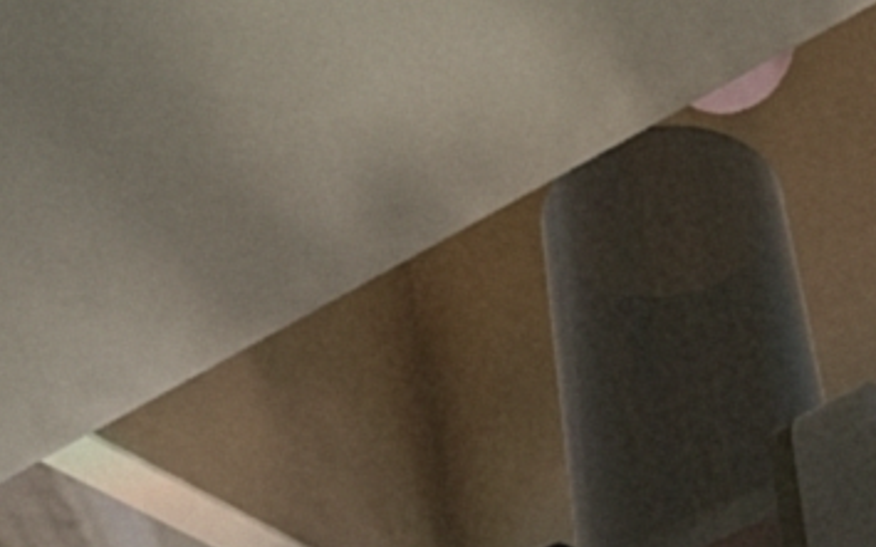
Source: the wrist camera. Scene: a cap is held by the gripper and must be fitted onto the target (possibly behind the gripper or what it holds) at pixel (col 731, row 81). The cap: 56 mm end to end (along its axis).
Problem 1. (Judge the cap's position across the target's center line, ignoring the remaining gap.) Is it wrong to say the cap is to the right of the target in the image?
Yes
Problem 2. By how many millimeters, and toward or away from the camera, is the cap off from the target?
2.1 mm toward the camera.
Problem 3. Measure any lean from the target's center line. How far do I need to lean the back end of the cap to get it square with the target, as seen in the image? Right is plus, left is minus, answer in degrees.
2°
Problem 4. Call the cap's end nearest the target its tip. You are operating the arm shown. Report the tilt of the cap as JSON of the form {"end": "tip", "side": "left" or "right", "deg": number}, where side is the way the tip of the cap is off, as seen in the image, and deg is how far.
{"end": "tip", "side": "right", "deg": 2}
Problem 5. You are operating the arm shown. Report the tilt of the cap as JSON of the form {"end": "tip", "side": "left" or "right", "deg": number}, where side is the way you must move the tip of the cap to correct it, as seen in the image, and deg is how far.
{"end": "tip", "side": "left", "deg": 2}
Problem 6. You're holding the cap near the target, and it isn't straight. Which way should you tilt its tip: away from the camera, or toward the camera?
toward
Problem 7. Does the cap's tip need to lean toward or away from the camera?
It needs to lean toward the camera.
